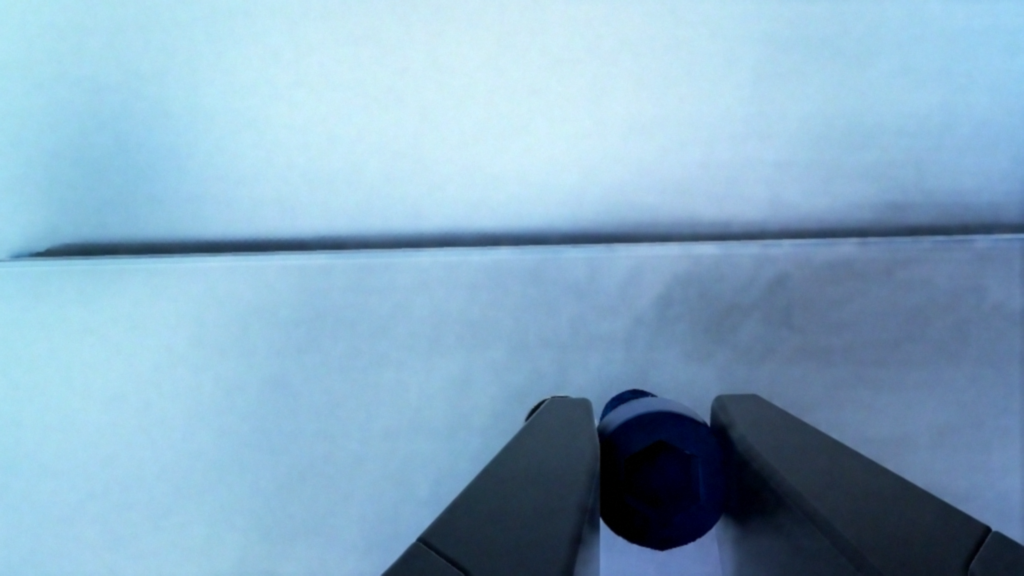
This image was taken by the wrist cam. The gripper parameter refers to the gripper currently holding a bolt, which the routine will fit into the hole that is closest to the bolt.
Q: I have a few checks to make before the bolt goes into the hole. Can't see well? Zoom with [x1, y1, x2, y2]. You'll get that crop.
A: [440, 210, 780, 550]
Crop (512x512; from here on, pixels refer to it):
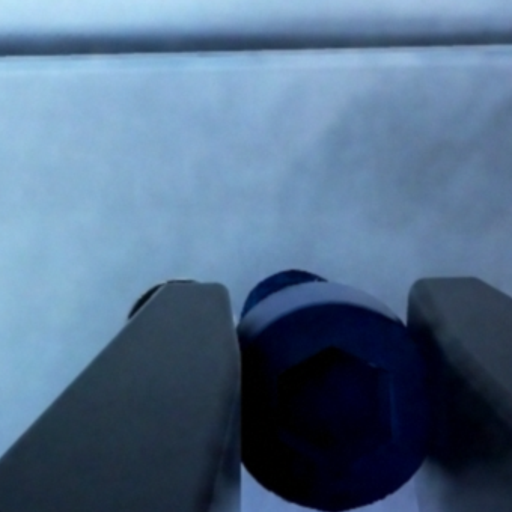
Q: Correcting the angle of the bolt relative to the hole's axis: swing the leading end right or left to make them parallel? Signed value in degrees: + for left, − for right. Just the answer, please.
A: 1
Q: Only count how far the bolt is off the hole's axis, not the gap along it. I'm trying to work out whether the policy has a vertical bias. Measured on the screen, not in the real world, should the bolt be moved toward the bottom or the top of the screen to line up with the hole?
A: Bottom
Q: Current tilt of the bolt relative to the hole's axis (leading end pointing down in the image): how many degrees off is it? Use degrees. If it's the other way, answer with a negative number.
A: 0
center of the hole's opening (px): [181, 335]
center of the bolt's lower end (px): [293, 322]
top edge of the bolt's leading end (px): [293, 268]
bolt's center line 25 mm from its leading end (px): [328, 397]
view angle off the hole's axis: 10°
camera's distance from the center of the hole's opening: 14.3 cm
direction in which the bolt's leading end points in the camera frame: [0.02, -0.06, 1.00]
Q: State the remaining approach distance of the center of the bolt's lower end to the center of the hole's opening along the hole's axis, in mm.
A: Hard to tell from nearly end-on: about 2 to 17 mm. A side view would help.
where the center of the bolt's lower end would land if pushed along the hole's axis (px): [275, 292]
